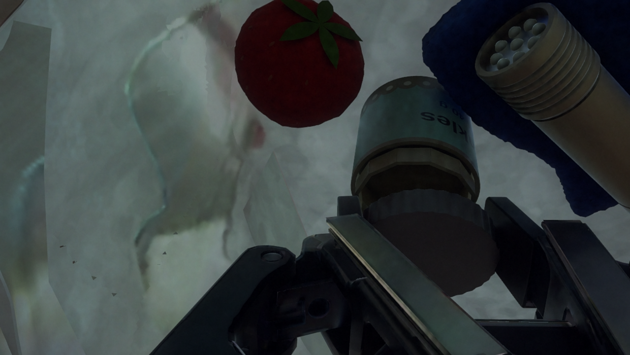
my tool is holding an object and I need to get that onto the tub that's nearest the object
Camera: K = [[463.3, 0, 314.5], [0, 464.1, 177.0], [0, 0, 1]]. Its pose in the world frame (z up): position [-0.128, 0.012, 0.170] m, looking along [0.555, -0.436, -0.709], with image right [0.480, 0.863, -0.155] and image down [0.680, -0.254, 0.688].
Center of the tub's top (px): (413, 205)
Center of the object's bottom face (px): (423, 237)
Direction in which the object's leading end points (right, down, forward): [0.15, -0.69, 0.71]
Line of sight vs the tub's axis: 47°
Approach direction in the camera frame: [0.16, -0.69, 0.71]
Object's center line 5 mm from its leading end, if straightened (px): (423, 248)
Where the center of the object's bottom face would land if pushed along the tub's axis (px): (423, 219)

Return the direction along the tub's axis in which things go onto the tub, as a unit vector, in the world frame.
[0.00, 0.00, -1.00]

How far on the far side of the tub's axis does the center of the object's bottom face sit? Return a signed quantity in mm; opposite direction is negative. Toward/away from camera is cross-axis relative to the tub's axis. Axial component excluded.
7.2

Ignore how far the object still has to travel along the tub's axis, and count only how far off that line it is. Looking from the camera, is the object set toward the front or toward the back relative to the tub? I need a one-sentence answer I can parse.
It is set toward the back.

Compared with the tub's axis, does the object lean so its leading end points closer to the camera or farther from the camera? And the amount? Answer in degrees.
0°

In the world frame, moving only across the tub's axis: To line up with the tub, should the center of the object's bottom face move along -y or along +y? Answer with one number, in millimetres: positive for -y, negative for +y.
0.6

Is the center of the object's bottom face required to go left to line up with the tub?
Yes

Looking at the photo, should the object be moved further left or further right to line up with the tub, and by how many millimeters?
Further left, 3.3 mm

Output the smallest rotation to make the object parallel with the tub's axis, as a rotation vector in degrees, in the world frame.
[0, 0, 0]

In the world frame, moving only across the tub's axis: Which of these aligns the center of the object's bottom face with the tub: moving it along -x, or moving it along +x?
-x

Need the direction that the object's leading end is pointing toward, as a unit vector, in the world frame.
[0.00, 0.00, -1.00]
